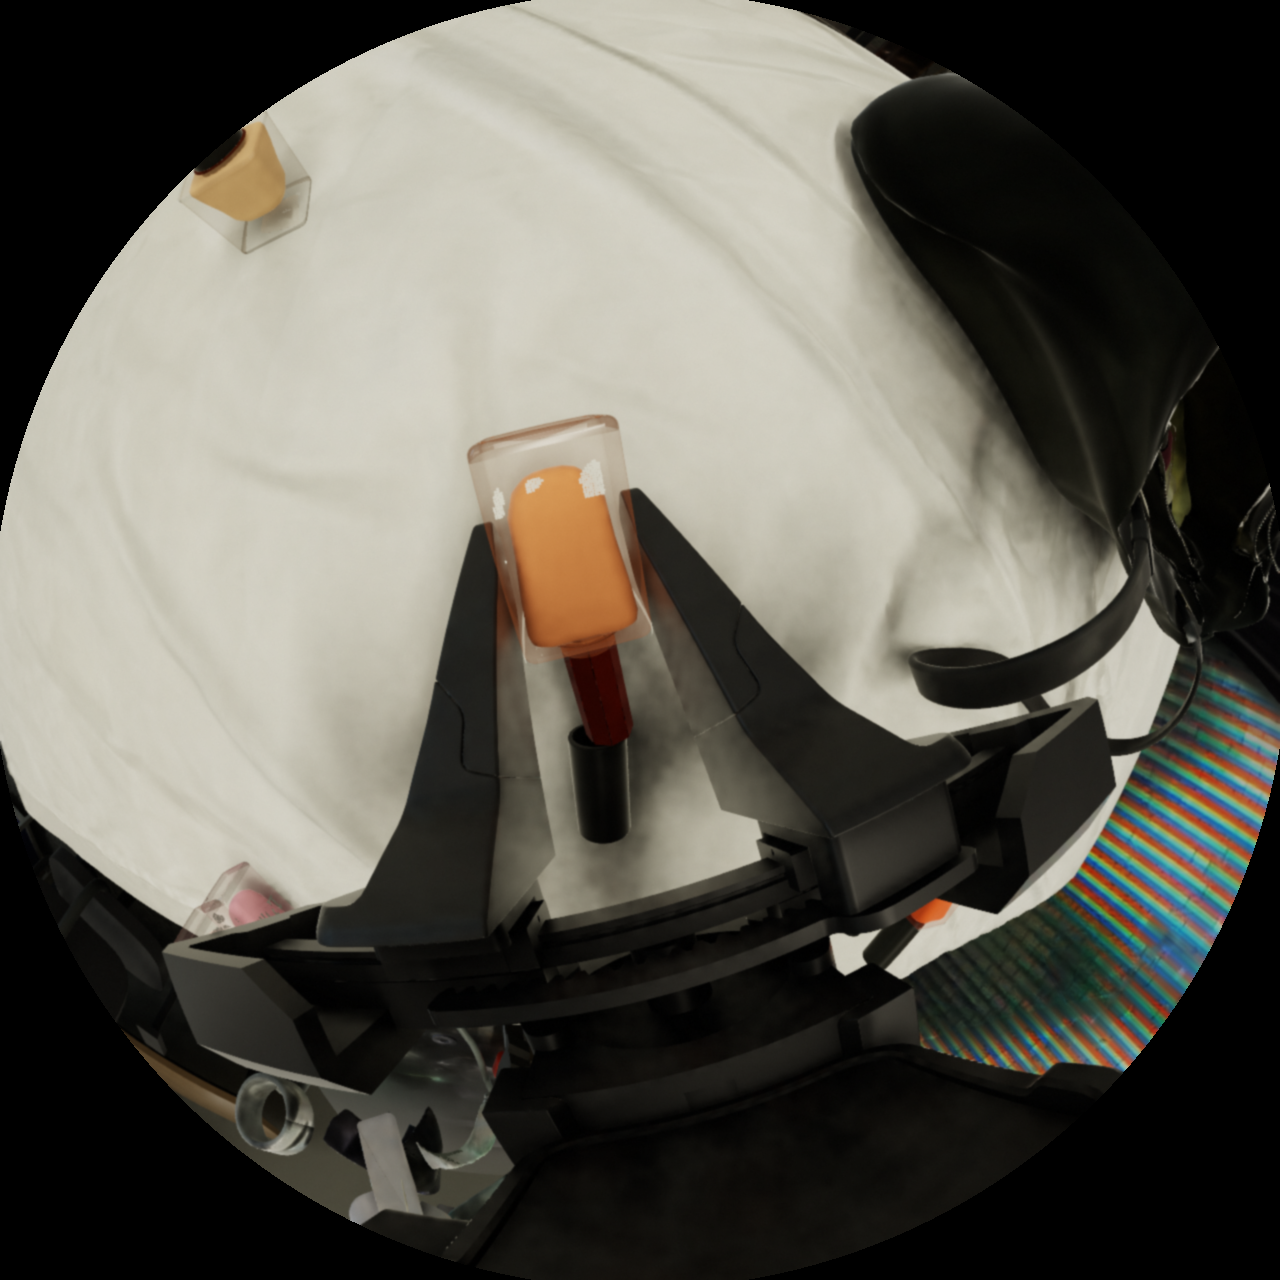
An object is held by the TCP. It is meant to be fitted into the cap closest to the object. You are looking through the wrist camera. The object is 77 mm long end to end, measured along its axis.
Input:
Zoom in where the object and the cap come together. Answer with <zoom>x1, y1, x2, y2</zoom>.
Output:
<zoom>470, 590, 760, 880</zoom>
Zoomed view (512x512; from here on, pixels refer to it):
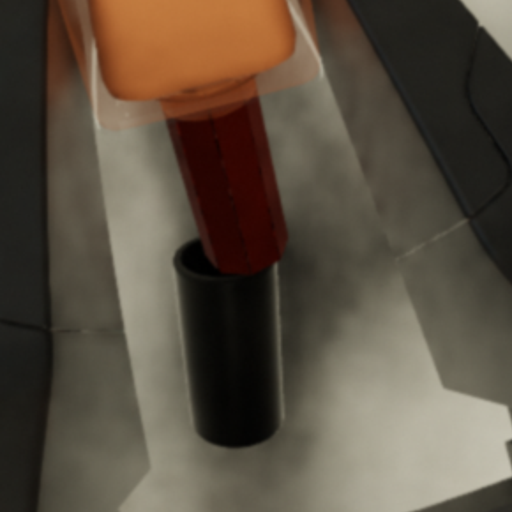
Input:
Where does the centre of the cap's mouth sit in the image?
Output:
x=224, y=255
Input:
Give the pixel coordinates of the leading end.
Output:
x=246, y=246
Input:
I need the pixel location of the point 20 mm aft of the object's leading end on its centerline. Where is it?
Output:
x=219, y=138
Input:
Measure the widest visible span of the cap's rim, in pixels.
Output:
89
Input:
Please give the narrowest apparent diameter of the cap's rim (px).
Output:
41
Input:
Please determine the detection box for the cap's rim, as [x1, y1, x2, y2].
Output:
[180, 235, 268, 276]
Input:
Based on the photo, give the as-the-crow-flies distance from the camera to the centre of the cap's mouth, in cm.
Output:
12.8 cm
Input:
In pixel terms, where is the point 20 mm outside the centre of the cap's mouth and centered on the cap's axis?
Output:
x=216, y=138
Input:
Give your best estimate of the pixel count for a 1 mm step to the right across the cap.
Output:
6.2
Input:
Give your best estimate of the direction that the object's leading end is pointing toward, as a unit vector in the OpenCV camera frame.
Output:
[0.15, 0.84, 0.51]
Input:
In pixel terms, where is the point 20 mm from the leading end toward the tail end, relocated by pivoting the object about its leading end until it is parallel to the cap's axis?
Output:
x=240, y=120
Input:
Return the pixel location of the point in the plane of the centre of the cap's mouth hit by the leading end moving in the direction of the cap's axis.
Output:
x=248, y=274
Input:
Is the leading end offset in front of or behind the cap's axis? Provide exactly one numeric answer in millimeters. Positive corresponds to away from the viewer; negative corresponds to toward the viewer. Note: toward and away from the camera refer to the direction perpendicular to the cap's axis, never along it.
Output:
-7
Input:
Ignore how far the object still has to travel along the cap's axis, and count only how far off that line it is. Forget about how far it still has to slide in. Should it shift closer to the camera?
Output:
No
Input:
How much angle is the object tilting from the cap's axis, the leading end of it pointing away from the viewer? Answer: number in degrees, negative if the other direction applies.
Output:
14
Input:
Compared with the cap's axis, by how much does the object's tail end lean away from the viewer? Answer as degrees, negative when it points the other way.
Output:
-14
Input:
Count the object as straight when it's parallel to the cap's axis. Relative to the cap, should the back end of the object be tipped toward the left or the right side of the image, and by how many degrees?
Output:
Toward the right side, 9 degrees
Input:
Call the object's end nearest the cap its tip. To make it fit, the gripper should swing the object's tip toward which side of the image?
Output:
Left
